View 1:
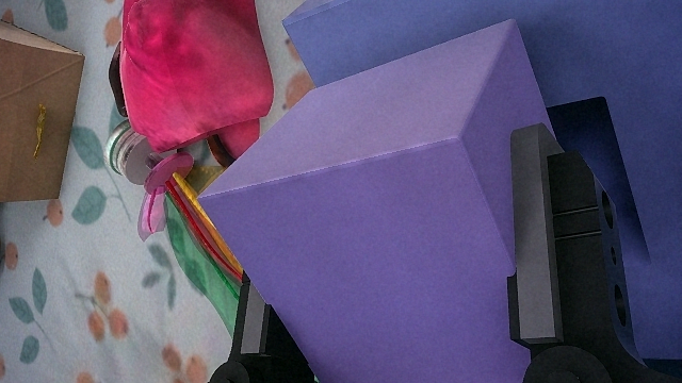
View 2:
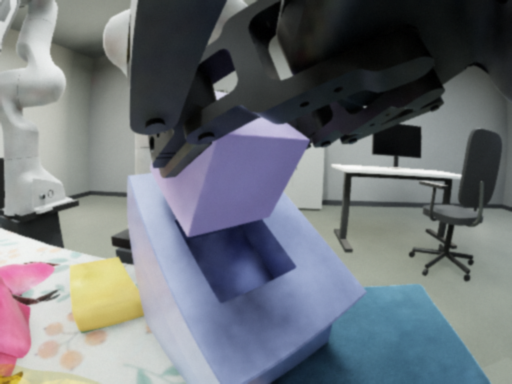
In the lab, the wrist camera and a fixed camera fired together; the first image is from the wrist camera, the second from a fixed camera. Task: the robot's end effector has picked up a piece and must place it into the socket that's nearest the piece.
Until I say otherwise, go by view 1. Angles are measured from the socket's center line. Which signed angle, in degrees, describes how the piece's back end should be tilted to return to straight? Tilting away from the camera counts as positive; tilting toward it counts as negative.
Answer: +5°

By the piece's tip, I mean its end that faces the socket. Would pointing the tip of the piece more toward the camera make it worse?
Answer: No

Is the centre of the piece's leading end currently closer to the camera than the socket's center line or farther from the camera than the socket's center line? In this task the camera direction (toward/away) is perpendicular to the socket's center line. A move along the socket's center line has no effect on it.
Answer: Closer

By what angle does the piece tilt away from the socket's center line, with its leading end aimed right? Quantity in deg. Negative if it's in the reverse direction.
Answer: -1

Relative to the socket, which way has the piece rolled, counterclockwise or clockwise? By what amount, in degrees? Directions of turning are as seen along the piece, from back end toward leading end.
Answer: 1° counterclockwise

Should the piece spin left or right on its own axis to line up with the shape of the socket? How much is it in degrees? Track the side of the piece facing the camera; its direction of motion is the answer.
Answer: 1° right

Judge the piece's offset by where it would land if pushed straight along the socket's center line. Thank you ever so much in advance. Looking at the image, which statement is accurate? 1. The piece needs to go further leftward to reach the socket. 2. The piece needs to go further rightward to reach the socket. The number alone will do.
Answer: 2

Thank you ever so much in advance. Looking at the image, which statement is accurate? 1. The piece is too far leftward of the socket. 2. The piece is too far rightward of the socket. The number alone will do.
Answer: 1
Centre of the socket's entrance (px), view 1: [523, 201]
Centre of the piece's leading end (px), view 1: [444, 154]
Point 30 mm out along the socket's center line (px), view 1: [499, 279]
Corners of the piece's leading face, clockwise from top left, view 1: [309, 89], [515, 16], [588, 223], [393, 252]
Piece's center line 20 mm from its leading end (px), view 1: [420, 200]
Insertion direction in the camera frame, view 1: [0.40, -0.60, 0.69]
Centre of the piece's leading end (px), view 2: [209, 194]
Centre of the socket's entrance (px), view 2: [237, 245]
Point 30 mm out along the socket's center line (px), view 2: [256, 208]
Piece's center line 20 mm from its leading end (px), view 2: [219, 163]
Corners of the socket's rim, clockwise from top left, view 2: [174, 219], [251, 204], [298, 268], [218, 304]
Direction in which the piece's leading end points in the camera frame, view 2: [-0.36, 0.77, 0.52]
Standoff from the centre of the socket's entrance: 14.9 mm
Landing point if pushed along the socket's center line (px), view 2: [203, 212]
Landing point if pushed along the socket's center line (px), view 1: [460, 122]
